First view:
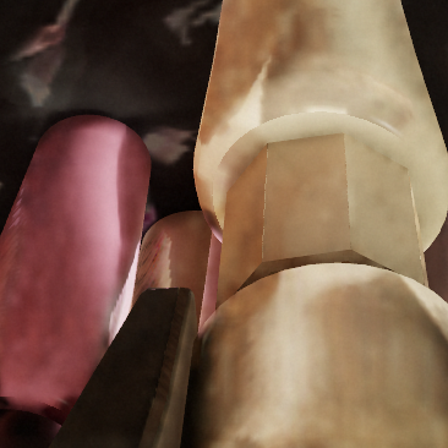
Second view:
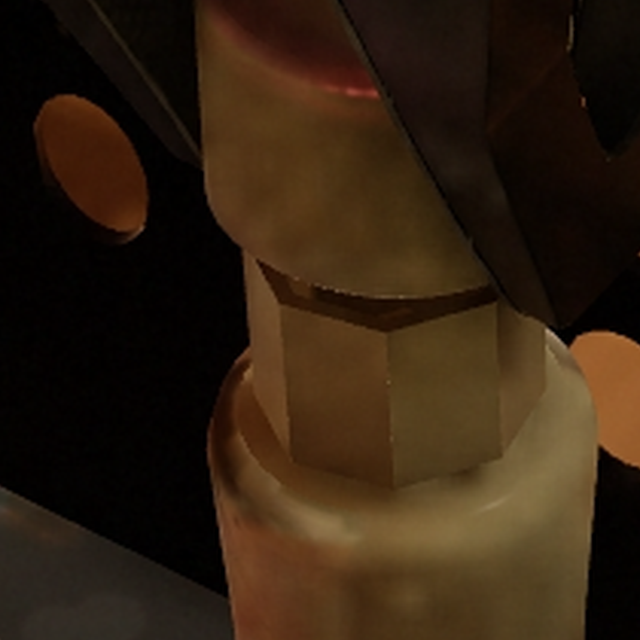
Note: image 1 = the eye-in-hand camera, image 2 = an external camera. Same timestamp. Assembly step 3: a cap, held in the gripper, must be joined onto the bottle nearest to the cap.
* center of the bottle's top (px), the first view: (327, 333)
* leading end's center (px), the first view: (331, 368)
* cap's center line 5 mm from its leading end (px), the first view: (332, 415)
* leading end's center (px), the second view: (392, 196)
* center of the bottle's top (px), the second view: (391, 232)
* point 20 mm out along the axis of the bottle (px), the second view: (379, 24)
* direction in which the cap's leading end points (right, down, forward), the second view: [0.02, 0.78, 0.62]
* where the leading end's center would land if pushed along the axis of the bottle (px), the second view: (394, 234)
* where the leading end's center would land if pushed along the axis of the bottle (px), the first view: (330, 333)

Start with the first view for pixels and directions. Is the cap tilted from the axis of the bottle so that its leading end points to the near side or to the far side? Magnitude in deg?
4 degrees to the far side

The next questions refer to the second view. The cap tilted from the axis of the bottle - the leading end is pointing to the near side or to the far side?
near side

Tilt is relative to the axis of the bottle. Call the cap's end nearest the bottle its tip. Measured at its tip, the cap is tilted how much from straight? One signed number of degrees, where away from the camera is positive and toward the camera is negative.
-3°
